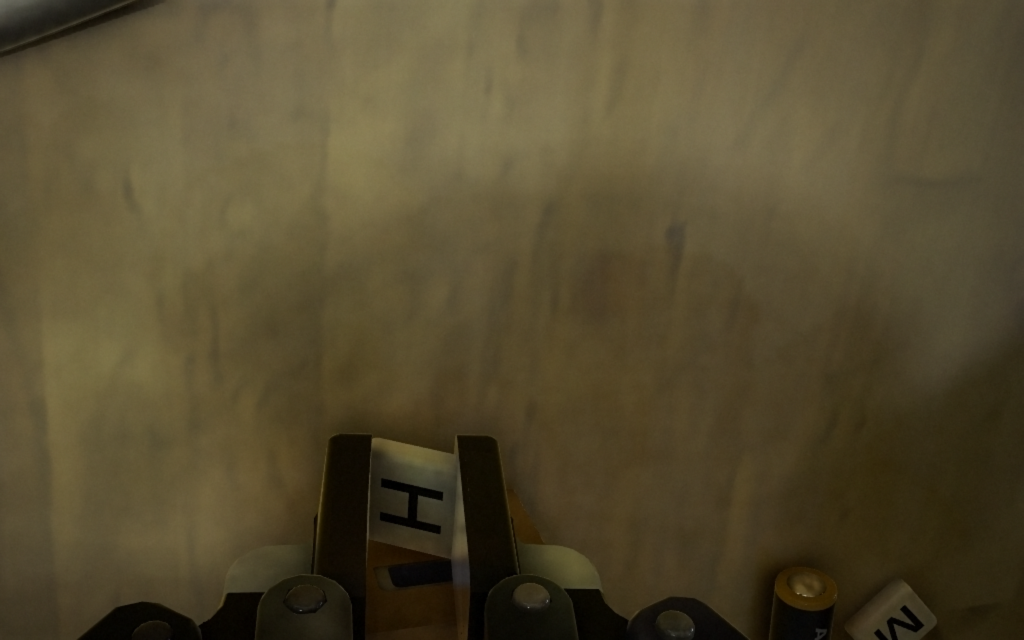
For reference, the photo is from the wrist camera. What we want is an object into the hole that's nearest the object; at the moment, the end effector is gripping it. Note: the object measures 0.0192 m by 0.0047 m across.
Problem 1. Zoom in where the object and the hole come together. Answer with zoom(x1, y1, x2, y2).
zoom(240, 320, 560, 640)
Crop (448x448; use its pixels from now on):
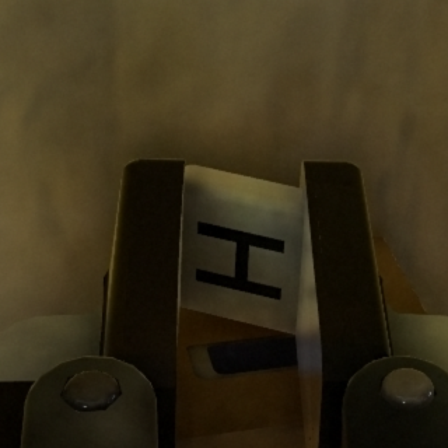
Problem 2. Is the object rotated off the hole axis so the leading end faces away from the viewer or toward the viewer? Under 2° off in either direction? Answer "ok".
Away
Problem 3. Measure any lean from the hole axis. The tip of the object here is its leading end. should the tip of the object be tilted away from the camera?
no
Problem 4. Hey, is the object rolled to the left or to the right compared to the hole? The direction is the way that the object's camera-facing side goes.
Left
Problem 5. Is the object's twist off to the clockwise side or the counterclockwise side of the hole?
clockwise
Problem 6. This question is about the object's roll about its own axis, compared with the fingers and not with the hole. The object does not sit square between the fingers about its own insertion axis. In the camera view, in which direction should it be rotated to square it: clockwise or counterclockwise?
Counterclockwise
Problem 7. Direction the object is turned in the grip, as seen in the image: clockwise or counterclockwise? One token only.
clockwise
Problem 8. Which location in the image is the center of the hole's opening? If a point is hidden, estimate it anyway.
(289, 351)
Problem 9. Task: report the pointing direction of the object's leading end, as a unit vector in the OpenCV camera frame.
[-0.09, 0.90, 0.43]
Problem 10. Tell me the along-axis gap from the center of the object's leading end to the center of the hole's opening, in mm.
5.5
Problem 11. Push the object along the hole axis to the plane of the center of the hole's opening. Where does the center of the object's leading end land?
(239, 349)
